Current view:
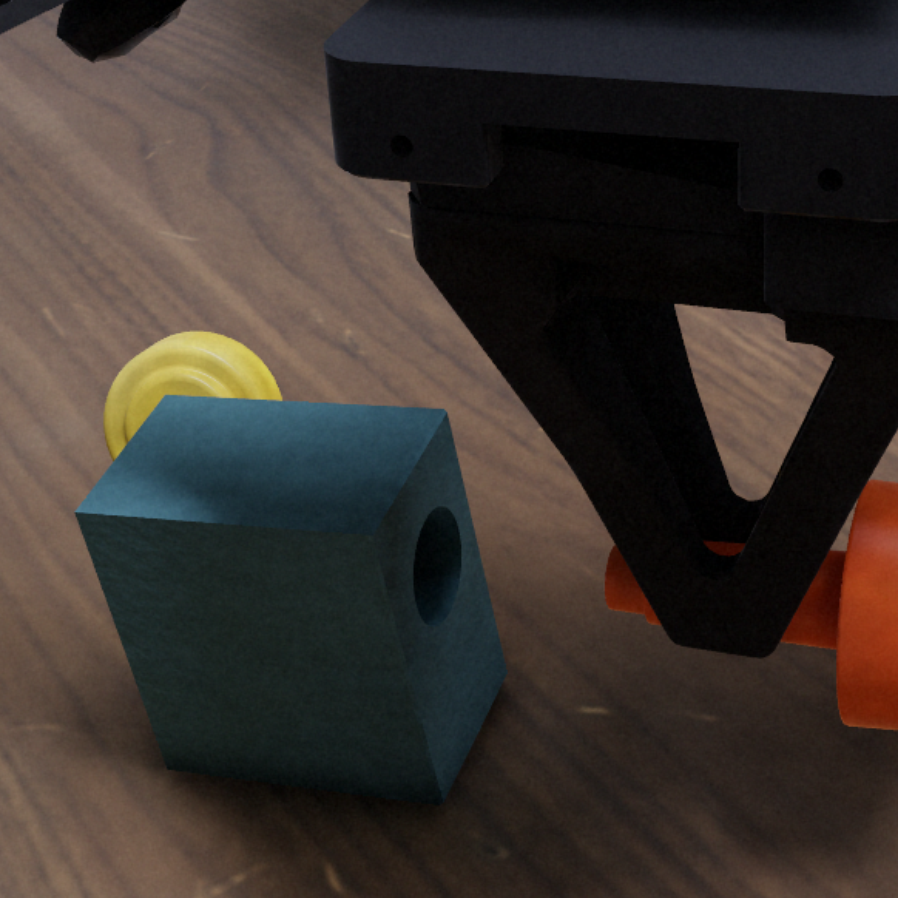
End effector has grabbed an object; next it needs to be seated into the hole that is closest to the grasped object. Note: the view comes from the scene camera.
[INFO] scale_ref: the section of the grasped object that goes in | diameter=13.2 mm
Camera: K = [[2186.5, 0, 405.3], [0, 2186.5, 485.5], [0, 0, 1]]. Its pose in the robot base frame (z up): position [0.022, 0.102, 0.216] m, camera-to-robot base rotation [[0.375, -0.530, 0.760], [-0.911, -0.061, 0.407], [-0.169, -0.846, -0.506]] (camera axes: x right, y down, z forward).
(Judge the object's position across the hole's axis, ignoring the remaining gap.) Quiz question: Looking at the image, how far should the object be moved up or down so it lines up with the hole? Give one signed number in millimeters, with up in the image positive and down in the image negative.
-0.7 mm

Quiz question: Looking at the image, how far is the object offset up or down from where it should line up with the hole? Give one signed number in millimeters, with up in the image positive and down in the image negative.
+0.7 mm

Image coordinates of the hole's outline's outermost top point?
[442, 505]

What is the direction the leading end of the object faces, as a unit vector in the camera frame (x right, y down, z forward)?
[-0.94, -0.09, 0.34]

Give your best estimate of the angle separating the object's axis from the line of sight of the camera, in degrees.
76

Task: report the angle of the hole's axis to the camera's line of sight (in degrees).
67

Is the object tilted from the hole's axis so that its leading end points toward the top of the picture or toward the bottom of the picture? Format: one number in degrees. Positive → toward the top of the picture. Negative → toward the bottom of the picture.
1

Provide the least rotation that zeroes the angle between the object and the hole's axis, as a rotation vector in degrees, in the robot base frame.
[-3, 0, -3]

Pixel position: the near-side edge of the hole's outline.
[413, 564]

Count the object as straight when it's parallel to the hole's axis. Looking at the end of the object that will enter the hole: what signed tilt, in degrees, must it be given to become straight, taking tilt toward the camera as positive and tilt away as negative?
-4°

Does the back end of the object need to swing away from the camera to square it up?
No

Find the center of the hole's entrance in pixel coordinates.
[438, 566]

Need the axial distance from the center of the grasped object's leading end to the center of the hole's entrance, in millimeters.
31.5

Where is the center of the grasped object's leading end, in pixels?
[612, 576]

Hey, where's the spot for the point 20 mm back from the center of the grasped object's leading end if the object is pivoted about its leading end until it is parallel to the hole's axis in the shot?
[749, 587]

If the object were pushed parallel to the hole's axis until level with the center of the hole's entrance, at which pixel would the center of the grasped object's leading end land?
[411, 559]

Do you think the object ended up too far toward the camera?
Yes

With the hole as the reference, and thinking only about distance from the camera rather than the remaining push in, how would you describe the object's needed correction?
Further from the camera

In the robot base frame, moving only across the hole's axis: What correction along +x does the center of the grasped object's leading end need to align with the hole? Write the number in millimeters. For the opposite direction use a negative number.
8.0

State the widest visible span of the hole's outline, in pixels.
122

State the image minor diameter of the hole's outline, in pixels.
47

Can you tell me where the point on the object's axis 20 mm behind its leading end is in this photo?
[751, 591]
